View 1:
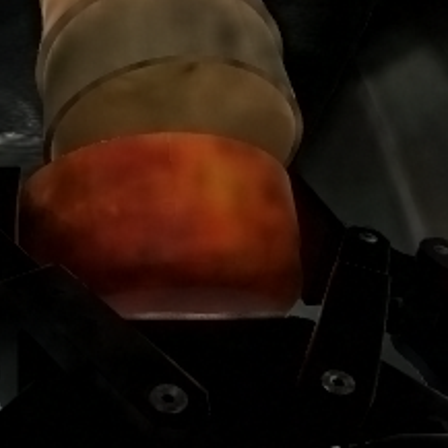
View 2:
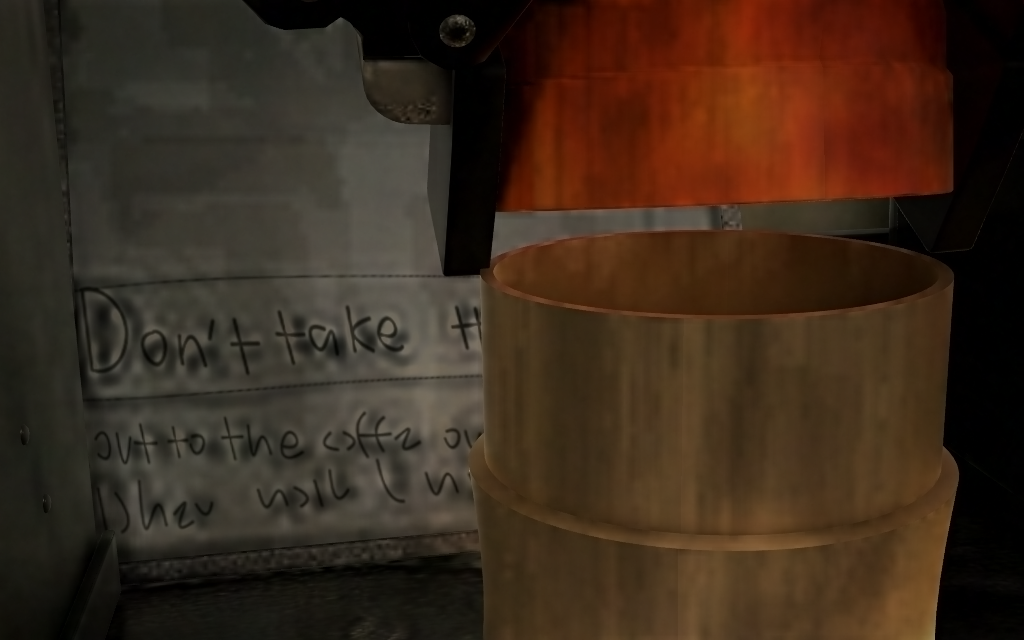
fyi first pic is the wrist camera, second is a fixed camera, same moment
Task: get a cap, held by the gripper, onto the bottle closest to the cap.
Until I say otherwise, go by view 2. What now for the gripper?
Tilt the cap's rear end 2.4° to the right and 7.1° nearer to the camera, pivoting on its leading end. Shift the cap 0.9 mm to the right and 14.9 mm nearer to the camera. Then guide it straight on.
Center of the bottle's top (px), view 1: (175, 153)
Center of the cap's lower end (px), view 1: (154, 206)
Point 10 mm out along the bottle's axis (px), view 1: (179, 183)
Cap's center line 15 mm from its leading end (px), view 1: (157, 258)
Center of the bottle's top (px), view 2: (710, 265)
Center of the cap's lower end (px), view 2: (705, 201)
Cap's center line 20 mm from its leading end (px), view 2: (702, 75)
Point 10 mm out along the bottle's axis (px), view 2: (711, 199)
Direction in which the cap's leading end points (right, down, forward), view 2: [0.04, 0.99, 0.10]
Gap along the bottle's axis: 7.5 mm
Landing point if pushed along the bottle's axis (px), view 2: (704, 248)
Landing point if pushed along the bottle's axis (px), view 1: (151, 184)
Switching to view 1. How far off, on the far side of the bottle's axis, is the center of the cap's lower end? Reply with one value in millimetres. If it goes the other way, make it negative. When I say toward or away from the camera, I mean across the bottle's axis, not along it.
12.9
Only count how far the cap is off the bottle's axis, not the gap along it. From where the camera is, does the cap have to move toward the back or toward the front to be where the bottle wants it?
front
